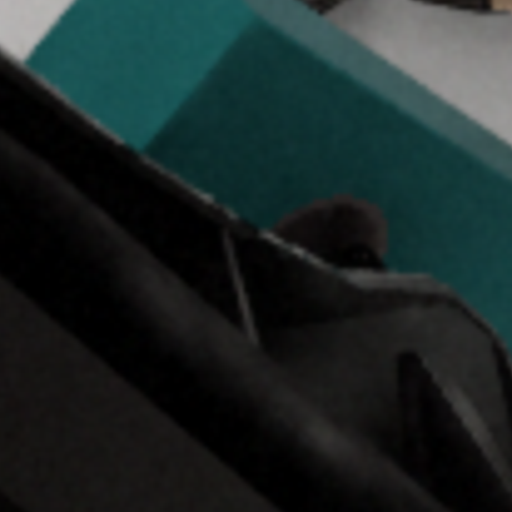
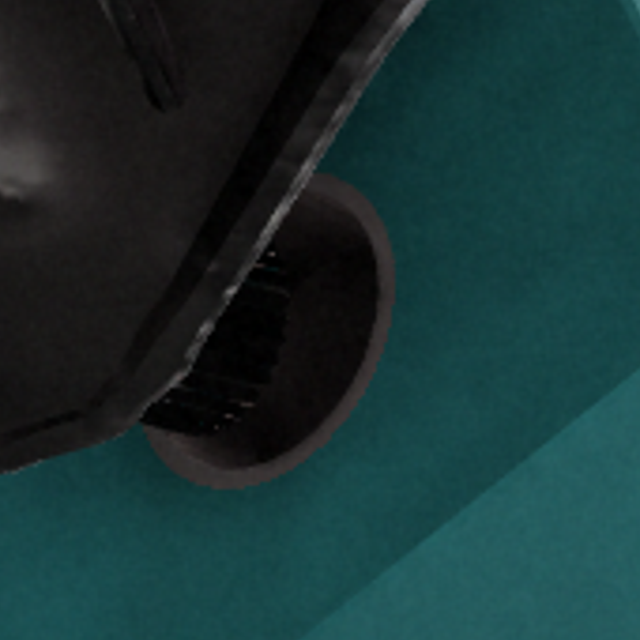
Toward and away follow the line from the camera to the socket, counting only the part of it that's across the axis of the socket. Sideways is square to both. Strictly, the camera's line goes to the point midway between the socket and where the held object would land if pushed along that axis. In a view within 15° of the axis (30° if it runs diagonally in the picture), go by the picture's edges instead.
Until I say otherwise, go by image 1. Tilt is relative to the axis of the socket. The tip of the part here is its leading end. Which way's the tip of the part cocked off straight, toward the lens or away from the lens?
Toward
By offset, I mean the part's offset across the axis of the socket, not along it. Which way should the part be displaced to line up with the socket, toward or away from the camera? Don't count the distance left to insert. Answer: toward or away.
toward
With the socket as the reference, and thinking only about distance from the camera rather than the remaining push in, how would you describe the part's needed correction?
Closer to the camera
